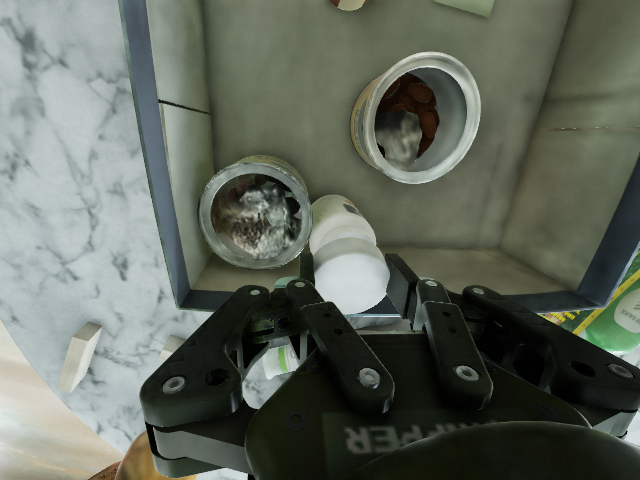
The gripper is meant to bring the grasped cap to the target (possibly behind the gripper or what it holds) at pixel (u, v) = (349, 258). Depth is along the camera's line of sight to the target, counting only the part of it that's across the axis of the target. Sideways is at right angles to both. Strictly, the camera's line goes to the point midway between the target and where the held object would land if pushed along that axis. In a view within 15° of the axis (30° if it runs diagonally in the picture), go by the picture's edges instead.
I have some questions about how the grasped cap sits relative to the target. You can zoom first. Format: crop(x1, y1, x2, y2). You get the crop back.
crop(280, 210, 410, 340)
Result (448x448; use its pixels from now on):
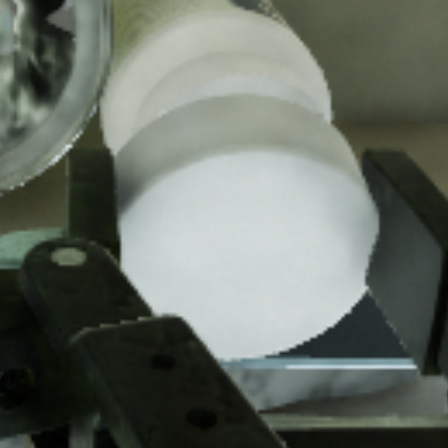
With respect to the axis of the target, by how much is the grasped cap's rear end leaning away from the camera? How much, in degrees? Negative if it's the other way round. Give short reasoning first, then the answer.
Leading end at [229, 204]
10 mm back along its center line: [237, 241]
If it were straight, that would be at [239, 231]
The difference has a component of 8.5 px further from the camera
At about 5.11 px/mm, that's 8.5 / 5.11 = 1.7 mm
Its rear end leans asin(1.7 / 10) = 10° that way, so its leading end points nearer to the camera
Answer: 10
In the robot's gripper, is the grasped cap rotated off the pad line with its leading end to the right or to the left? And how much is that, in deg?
0°
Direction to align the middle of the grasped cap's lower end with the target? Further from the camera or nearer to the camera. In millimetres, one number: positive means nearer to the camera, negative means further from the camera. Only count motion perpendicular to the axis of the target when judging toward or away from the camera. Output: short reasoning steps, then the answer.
Leading end at [229, 204], target at [237, 167]
Gap along the axis ≈ 24.5 mm
Pushed straight on, it lands at [206, 148]
Its miss has a component of 30.2 px nearer to the camera
Scale that way ≈ 4.41 px/mm
Offset = 30.2 / 4.41 = 6.8 mm
Answer: -6.8
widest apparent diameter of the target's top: 202 px
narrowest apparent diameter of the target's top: 177 px
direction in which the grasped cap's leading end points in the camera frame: [-0.06, -0.54, 0.84]
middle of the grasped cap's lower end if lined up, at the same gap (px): [263, 225]
